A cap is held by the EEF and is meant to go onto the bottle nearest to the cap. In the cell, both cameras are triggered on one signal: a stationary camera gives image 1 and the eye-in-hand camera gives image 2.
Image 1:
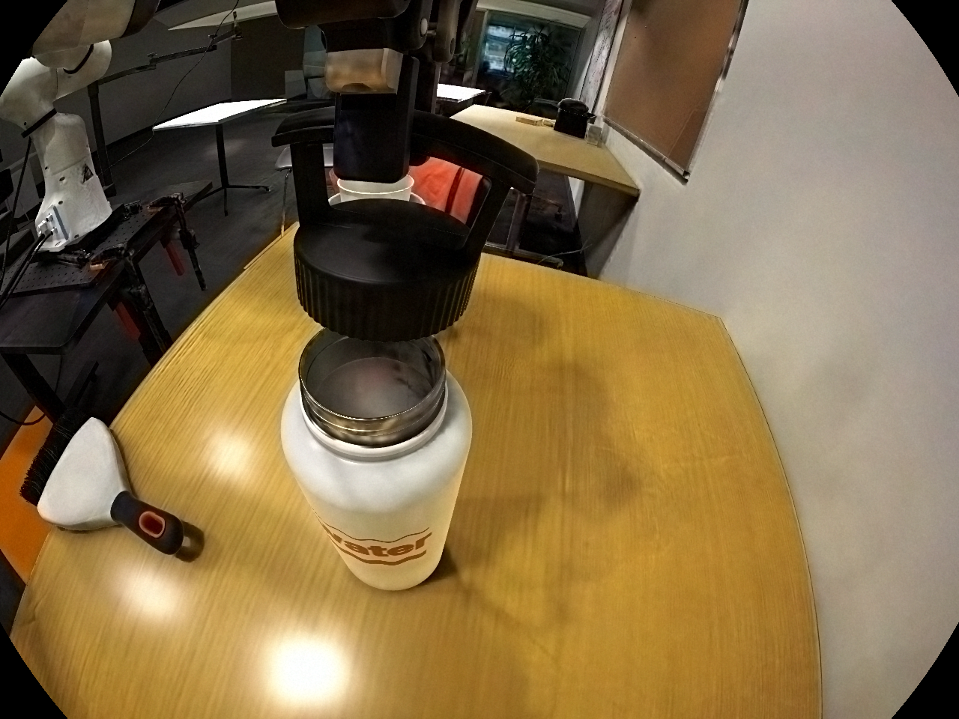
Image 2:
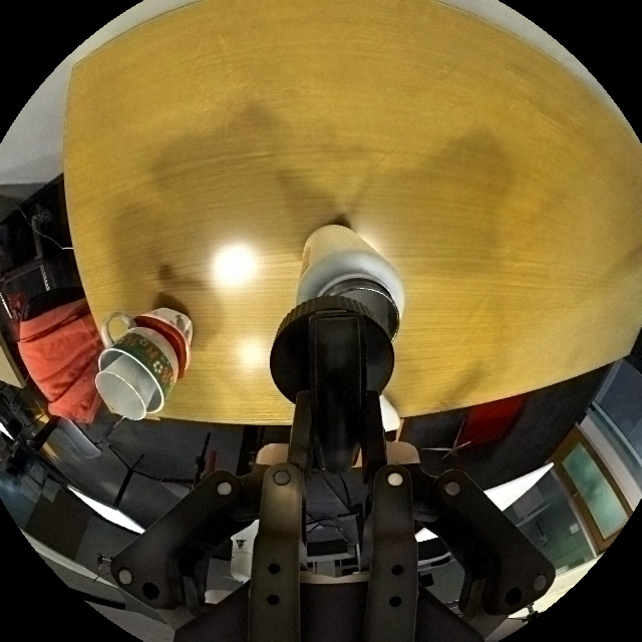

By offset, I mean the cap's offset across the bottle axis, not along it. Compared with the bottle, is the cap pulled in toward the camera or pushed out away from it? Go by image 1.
Pushed out
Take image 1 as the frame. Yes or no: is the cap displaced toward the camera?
No
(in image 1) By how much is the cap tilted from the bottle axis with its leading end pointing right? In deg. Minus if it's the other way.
-4
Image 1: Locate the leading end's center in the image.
[383, 284]
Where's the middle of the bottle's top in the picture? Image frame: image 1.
[371, 359]
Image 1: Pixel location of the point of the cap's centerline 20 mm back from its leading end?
[387, 239]
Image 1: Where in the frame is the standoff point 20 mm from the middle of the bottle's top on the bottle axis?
[368, 319]
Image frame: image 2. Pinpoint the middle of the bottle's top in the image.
[359, 327]
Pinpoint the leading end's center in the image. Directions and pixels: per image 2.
[330, 348]
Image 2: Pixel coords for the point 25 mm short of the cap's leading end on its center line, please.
[333, 371]
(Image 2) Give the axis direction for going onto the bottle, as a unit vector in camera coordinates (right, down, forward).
[-0.04, -0.46, 0.88]
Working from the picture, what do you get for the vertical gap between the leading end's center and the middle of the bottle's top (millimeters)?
20.7
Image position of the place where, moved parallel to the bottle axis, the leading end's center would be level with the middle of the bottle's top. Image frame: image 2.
[328, 331]
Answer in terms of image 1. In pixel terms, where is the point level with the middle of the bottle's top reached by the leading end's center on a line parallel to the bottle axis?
[384, 324]
